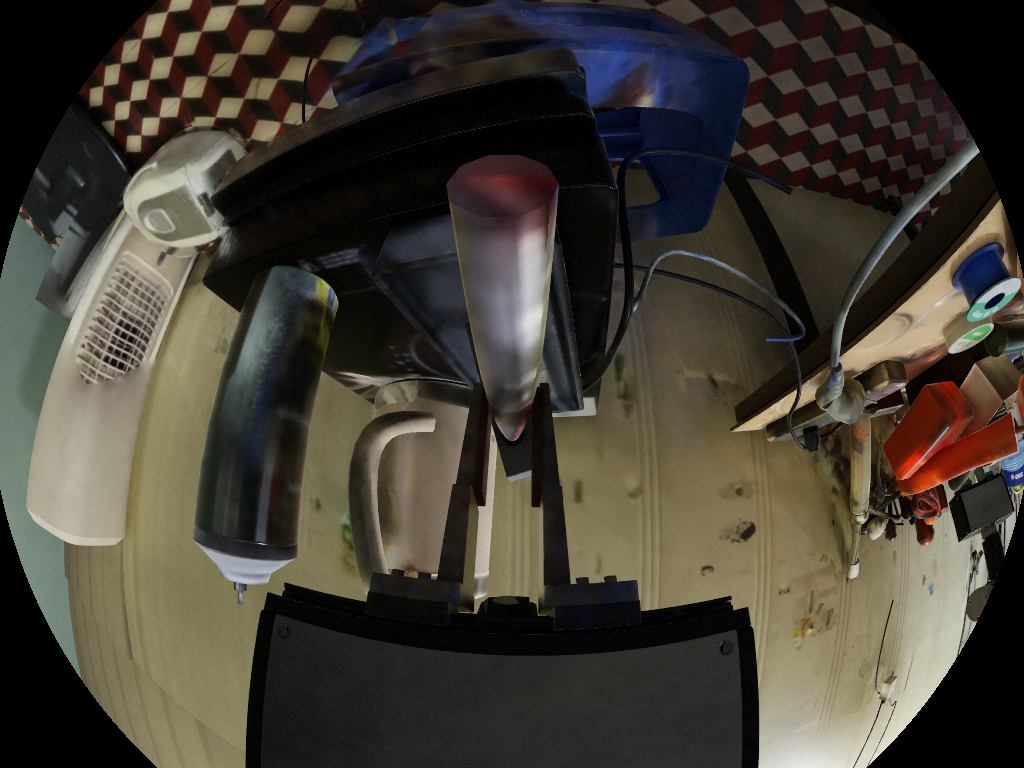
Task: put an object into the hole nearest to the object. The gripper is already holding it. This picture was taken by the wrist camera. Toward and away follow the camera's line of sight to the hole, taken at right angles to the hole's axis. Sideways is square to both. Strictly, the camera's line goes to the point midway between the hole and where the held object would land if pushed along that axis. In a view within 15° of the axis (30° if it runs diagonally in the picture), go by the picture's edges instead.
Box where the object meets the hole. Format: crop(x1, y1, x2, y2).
crop(470, 370, 570, 470)
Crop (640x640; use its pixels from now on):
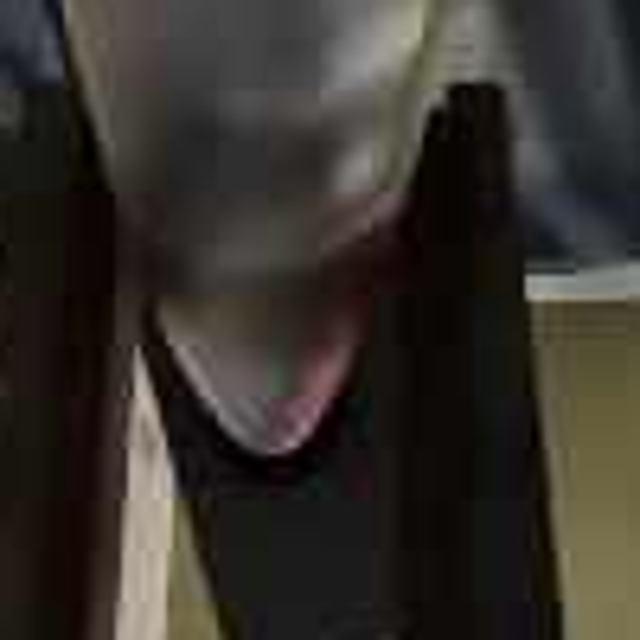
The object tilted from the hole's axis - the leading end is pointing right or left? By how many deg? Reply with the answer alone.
Left, 7 degrees
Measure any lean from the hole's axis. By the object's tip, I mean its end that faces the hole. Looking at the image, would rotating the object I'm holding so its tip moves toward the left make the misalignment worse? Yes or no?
Yes
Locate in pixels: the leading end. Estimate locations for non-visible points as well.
(269, 407)
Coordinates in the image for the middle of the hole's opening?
(274, 410)
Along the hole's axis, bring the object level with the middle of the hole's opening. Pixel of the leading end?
(274, 416)
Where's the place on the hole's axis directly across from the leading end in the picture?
(270, 401)
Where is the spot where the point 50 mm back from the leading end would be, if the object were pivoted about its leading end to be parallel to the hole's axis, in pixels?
(162, 215)
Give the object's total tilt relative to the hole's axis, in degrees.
7 degrees
